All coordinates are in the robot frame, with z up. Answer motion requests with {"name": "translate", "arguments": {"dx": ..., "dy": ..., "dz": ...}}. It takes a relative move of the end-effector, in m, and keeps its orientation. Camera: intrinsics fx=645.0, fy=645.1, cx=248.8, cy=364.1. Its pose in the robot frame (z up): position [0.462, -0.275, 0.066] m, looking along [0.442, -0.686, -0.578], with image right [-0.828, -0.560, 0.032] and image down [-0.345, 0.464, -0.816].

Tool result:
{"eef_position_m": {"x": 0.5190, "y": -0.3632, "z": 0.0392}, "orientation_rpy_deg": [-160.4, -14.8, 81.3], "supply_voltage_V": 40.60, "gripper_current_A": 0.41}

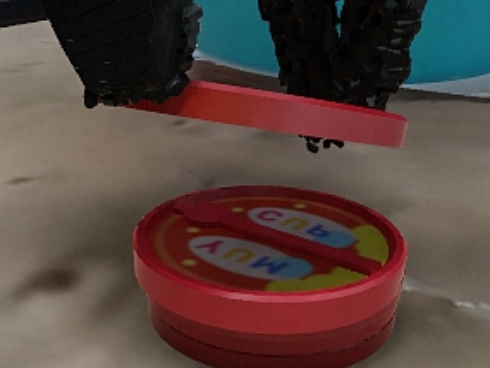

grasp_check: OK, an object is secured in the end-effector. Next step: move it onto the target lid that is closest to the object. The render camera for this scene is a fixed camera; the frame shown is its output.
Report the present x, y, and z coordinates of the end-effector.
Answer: {"x": 0.5190, "y": -0.3632, "z": 0.0392}
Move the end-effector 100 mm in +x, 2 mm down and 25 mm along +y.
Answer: {"name": "translate", "arguments": {"dx": 0.1000, "dy": 0.0250, "dz": -0.0020}}
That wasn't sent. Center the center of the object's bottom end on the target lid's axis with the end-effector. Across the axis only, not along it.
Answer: {"name": "translate", "arguments": {"dx": -0.0019, "dy": -0.0062, "dz": 0.0000}}
